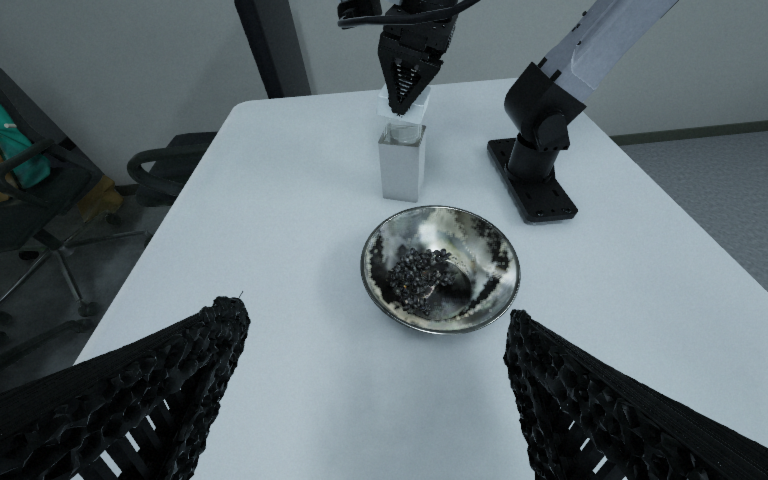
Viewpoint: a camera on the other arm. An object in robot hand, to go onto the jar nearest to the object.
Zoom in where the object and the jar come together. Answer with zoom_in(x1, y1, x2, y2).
zoom_in(350, 70, 450, 170)
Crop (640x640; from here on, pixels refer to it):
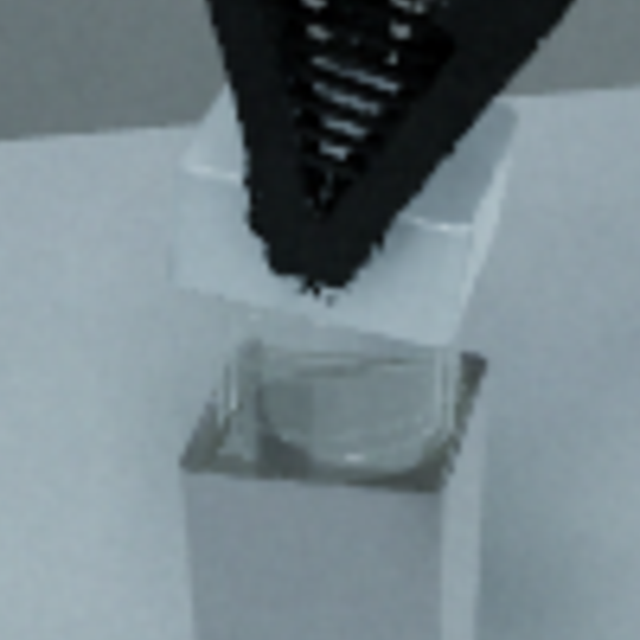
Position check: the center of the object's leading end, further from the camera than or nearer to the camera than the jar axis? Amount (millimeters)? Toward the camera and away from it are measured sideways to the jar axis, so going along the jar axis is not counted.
Unclear from this view: somewhere between 2.0 mm further and 14.0 mm further. A closer look or another angle would help.
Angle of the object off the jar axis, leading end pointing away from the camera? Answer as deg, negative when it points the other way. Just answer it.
1
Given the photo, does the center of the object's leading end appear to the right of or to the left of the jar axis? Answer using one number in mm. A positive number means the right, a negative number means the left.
0.5
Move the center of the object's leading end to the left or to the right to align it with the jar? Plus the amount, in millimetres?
Left, 0.5 mm
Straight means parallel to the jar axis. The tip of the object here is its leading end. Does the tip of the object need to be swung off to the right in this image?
Yes.
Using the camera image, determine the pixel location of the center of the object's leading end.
[337, 251]
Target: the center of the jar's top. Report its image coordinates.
[335, 321]
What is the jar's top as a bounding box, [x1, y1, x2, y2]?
[217, 263, 454, 383]
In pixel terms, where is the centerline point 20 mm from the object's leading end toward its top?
[351, 154]
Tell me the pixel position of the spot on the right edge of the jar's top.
[458, 315]
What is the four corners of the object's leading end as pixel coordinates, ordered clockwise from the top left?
[237, 161], [498, 220], [448, 351], [161, 284]
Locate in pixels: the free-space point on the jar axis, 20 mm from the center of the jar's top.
[334, 228]
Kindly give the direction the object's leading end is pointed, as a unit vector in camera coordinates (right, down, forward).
[-0.10, 0.63, 0.77]
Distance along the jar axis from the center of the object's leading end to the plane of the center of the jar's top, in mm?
13.5 mm
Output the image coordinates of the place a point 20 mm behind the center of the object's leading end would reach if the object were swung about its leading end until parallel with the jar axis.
[335, 153]
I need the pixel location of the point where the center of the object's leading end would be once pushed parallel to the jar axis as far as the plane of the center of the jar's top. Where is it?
[338, 313]
